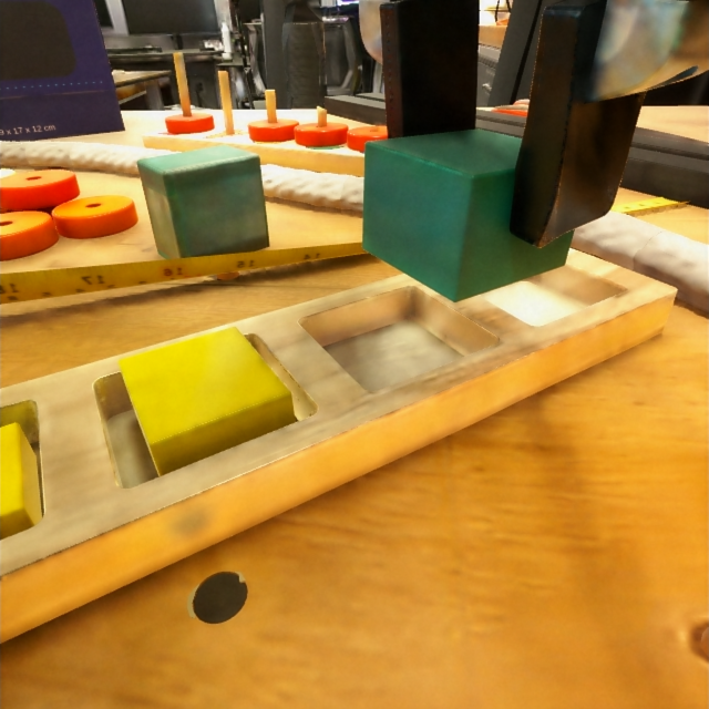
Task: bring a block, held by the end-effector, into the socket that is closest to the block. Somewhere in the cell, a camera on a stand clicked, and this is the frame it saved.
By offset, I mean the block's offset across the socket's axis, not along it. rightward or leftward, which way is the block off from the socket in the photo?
rightward

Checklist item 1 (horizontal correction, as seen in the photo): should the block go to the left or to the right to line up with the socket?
Left

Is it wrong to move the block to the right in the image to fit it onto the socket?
Yes

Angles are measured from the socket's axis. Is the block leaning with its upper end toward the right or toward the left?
Its upper end is leaning toward the right.

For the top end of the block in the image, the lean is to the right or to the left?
right

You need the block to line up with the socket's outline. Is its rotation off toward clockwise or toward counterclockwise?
It's off toward counterclockwise.

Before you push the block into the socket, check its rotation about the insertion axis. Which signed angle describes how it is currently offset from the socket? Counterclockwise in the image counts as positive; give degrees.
+3°
